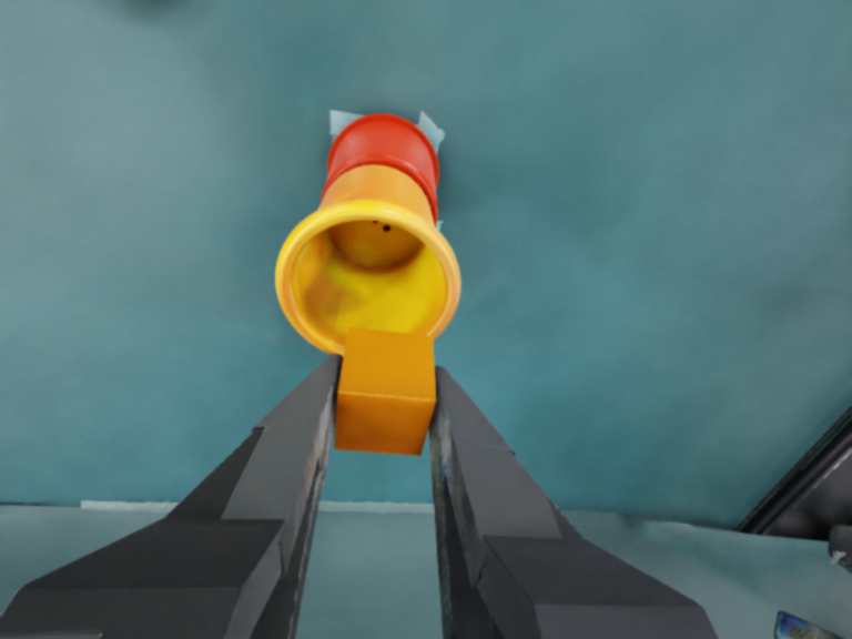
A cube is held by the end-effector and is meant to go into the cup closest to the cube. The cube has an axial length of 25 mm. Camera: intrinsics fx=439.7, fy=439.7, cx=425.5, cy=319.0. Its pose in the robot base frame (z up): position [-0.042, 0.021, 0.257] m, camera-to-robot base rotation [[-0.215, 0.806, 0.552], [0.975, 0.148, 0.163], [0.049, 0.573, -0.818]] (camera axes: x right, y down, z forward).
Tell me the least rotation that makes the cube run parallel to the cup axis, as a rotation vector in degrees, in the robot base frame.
[0, -5, 0]

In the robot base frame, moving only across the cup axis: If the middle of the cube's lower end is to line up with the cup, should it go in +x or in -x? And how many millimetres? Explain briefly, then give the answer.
Move right ≈ -7.0 mm, along [-0.10, 1.00, 0.00]
Move away from the camera ≈ -12.4 mm, along [1.00, 0.10, 0.00]
x: -7.0 × -0.1 + -12.4 × 1.0 = -11.7 mm
Final answer: -x, 11.7 mm

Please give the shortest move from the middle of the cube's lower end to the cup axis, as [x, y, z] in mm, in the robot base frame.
[-11.6, -8.2, 0.0]

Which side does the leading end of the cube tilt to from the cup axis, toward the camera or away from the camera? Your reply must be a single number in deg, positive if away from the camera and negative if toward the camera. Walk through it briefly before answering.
If it were straight, the cube would be seen about 40° from end-on
It's seen about 45° from end-on
Its tail end leans 45 - 40 = 5° away from the camera, so its leading end points toward the camera
Final answer: -5

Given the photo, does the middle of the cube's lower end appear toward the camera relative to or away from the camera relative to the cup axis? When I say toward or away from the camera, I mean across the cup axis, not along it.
away

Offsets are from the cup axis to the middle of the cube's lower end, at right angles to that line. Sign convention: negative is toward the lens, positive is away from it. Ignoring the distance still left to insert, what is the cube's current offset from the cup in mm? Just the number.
12.4

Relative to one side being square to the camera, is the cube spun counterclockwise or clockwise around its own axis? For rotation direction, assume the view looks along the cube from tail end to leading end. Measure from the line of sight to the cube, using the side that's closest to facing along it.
clockwise

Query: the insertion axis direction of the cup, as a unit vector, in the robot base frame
[0.00, 0.00, -1.00]

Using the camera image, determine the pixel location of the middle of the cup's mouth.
[368, 294]

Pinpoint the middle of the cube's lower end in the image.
[386, 360]

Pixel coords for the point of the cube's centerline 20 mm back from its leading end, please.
[383, 412]

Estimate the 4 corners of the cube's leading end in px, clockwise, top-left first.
[348, 325], [433, 335], [419, 390], [344, 383]

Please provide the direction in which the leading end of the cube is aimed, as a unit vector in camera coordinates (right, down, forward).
[-0.02, -0.64, 0.77]

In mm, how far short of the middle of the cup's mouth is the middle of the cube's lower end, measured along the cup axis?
17.1 mm

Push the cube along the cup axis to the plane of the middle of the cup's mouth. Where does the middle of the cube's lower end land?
[387, 327]
